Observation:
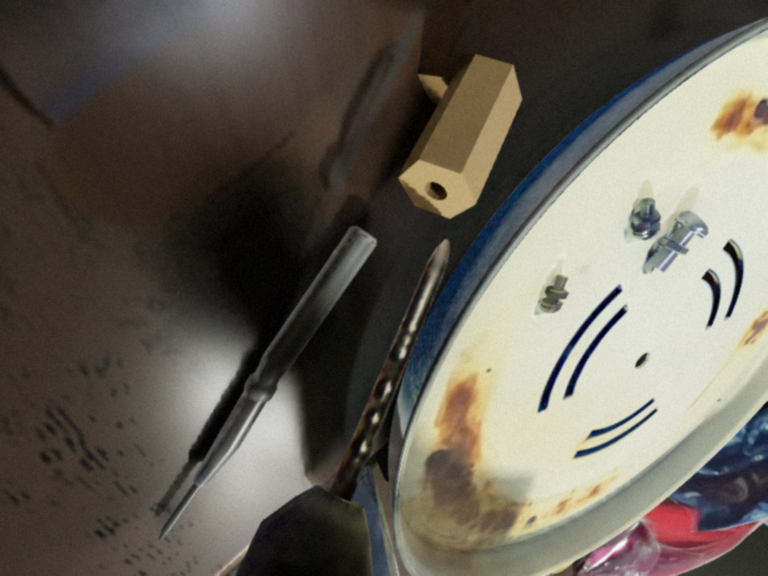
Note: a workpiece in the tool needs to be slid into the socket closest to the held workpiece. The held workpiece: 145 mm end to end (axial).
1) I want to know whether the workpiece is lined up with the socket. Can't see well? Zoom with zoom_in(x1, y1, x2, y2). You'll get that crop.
zoom_in(320, 160, 580, 420)
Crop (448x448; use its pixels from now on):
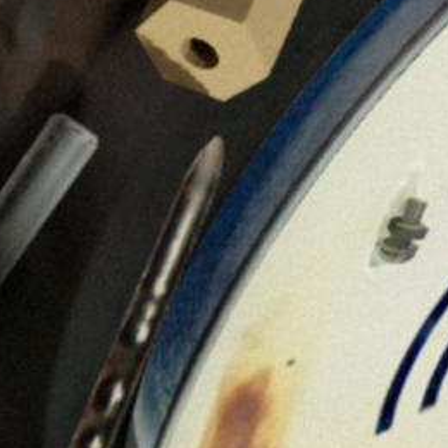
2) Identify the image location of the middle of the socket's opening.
(199, 53)
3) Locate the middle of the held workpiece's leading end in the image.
(218, 139)
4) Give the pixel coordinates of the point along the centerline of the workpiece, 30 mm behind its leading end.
(124, 356)
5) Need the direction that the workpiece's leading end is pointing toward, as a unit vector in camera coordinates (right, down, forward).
[0.40, -0.84, 0.37]
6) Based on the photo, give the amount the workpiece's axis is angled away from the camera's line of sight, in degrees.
58°
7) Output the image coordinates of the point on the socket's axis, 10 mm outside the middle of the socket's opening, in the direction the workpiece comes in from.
(165, 120)
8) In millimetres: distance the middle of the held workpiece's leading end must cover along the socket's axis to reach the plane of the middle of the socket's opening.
3.9 mm
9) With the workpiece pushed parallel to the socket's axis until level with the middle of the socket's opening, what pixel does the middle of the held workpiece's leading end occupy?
(229, 115)
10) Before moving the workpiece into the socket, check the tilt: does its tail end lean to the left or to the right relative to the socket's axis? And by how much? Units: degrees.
right, 1°
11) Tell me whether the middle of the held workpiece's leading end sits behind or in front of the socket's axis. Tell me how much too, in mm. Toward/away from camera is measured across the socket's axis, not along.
behind, 8.8 mm
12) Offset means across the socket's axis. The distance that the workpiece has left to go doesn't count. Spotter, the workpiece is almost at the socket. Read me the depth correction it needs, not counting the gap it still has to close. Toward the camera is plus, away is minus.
+8.8 mm
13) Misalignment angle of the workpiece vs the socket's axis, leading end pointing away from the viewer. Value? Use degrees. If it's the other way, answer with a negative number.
0
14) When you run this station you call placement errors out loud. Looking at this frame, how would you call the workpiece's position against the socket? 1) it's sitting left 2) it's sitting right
2
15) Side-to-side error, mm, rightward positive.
6.6 mm
